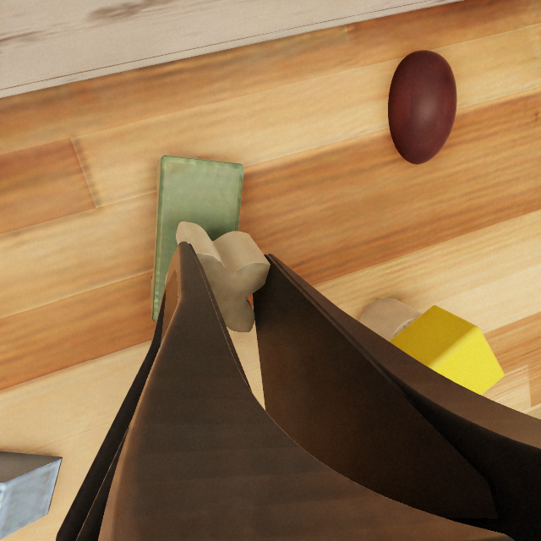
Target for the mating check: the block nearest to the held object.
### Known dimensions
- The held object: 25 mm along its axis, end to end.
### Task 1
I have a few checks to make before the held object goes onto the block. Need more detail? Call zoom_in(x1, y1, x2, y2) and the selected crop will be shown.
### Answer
zoom_in(0, 100, 330, 430)
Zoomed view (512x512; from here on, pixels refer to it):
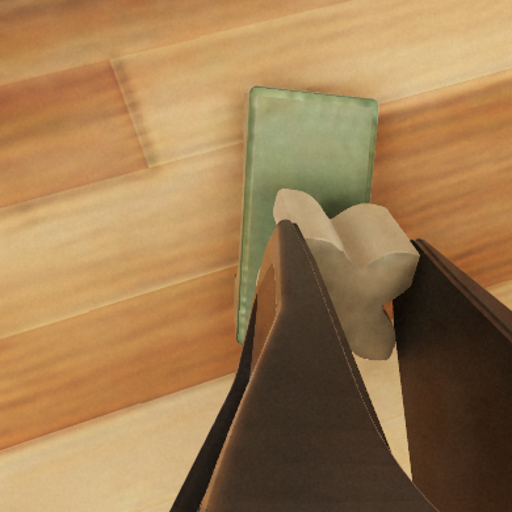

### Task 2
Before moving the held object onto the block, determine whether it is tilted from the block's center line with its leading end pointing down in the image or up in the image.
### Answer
Up

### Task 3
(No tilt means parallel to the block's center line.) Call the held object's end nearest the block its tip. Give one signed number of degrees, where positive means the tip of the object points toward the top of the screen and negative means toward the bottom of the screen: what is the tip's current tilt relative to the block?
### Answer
12

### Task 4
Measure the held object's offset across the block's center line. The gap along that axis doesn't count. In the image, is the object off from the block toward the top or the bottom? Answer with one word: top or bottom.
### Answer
bottom

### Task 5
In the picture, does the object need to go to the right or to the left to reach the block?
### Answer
It needs to go to the left.

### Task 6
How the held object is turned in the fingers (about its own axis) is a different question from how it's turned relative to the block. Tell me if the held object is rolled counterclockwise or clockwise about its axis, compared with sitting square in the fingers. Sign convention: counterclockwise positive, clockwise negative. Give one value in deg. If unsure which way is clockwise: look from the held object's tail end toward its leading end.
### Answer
-1

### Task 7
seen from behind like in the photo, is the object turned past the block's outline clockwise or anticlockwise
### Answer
clockwise

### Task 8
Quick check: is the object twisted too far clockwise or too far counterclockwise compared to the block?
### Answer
clockwise
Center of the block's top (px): (307, 225)
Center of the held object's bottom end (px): (321, 247)
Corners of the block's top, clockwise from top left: (250, 85), (381, 100), (358, 347), (236, 347)
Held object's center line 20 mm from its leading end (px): (341, 291)
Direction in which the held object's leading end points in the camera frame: [-0.31, -0.43, 0.85]

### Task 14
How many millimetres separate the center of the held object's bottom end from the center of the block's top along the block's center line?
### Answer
Hard to tell from nearly end-on: probably 13 to 31 mm. A look from the side would settle it.
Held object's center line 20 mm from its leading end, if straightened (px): (336, 270)
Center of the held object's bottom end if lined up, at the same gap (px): (317, 238)
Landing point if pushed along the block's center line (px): (311, 233)
